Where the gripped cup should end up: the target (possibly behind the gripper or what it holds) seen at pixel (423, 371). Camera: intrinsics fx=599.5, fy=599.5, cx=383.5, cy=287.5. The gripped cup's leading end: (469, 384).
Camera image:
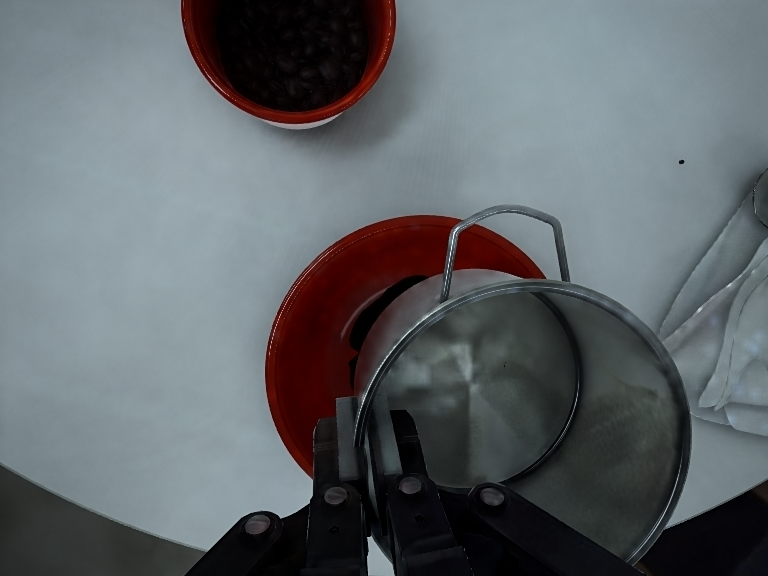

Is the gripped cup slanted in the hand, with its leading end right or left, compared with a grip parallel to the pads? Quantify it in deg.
0°

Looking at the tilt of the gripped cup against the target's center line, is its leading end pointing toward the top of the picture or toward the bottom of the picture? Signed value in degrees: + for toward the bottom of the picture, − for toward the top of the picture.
1

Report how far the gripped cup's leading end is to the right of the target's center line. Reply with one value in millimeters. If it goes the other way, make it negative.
3

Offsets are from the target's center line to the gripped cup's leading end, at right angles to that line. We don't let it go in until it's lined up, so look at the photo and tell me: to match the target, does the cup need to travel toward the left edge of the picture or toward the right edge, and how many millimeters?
Toward the left edge, 3 mm

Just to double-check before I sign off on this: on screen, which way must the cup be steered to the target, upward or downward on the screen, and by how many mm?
Downward, 18 mm

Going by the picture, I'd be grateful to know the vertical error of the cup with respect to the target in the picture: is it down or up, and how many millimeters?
Up, 18 mm
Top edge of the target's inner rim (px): (424, 223)
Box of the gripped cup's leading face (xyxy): [355, 270, 581, 493]
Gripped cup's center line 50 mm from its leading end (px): (508, 431)
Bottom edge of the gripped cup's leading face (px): (468, 493)
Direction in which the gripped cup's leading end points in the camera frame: [-0.09, -0.13, 0.99]
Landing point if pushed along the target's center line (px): (429, 338)
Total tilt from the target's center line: 2°
